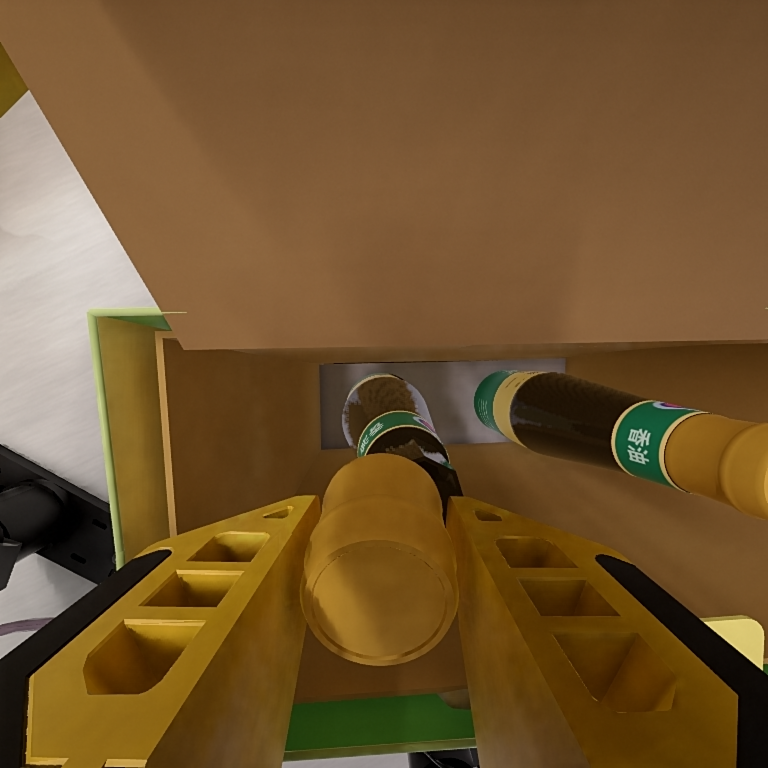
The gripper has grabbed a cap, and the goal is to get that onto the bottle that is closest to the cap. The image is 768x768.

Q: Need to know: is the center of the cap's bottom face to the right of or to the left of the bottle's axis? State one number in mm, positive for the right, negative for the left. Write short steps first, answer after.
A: Leading end at (382, 506), bottle at (420, 502)
Gap along the axis ≈ 4.0 mm
Pushed straight on, it lands at (381, 501)
Its miss has a component of 36.8 px to the left
Scale that way ≈ 3.3 px/mm
Offset = 36.8 / 3.3 = 11.2 mm
So: -11.2

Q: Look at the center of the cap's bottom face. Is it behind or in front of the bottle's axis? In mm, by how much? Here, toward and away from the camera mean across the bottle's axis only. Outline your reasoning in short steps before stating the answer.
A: Leading end at (382, 506), bottle at (420, 502)
Gap along the axis ≈ 4.0 mm
Pushed straight on, it lands at (381, 501)
Its miss has a component of 12.1 px toward the viewer
Scale that way ≈ 3.21 px/mm
Offset = 12.1 / 3.21 = 3.8 mm
So: in front, 3.8 mm

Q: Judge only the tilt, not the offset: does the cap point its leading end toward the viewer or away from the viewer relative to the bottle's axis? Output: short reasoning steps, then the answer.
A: Leading end at (382, 506)
30 mm back along its center line: (379, 589)
If it were straight, that would be at (391, 567)
The difference has a component of 19.2 px away from the viewer
At about 4.66 px/mm, that's 19.2 / 4.66 = 4.1 mm
Its back end leans asin(4.1 / 30) = 8° that way, so its leading end points toward the viewer
So: toward

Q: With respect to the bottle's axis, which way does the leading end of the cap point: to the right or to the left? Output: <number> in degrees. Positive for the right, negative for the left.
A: 7
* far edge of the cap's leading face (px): (398, 555)
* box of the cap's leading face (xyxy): [324, 452, 440, 557]
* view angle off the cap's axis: 33°
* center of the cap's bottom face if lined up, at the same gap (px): (422, 507)
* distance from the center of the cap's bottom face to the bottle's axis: 11.8 mm
